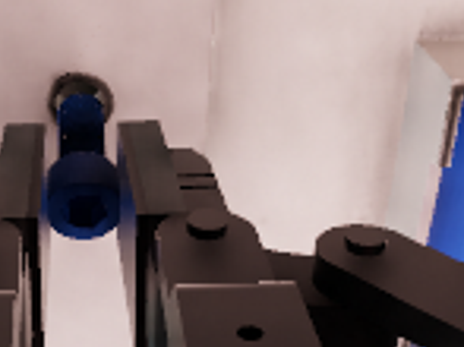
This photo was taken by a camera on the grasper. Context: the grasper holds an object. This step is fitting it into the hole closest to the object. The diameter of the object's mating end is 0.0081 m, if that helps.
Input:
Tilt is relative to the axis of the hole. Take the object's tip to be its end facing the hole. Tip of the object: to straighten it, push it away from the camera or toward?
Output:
Away
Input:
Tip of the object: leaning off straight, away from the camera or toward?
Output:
Toward
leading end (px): (80, 109)
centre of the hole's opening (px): (79, 103)
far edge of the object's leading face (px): (81, 127)
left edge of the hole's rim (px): (55, 104)
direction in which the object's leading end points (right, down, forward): [-0.01, -0.51, 0.86]
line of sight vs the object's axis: 36°
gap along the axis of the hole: 3.5 mm
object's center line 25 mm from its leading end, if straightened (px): (85, 177)
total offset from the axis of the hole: 0.3 mm
